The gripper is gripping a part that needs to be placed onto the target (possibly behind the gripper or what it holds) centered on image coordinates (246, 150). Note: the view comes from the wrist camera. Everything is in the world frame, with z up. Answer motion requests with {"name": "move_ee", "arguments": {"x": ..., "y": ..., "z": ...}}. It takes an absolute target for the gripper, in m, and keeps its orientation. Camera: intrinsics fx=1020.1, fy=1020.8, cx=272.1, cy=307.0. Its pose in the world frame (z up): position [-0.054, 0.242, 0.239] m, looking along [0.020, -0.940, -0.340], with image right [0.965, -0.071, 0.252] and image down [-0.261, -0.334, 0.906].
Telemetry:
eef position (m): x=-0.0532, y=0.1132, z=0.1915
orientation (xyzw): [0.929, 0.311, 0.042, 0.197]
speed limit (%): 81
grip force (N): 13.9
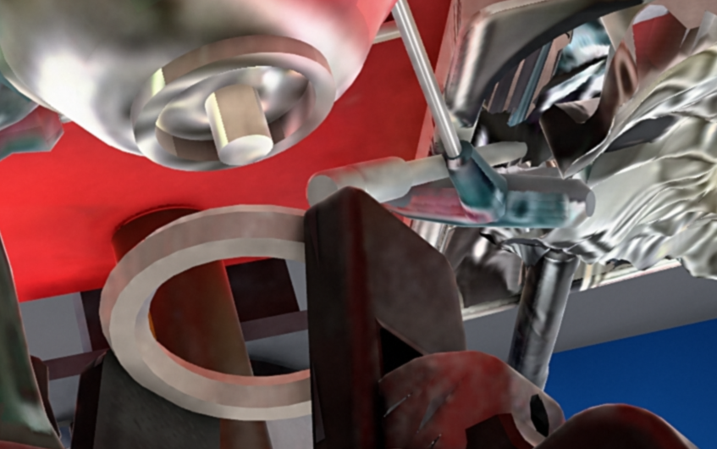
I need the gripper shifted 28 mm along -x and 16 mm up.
{"name": "move_ee", "arguments": {"x": -0.0812, "y": 0.1132, "z": 0.2075}}
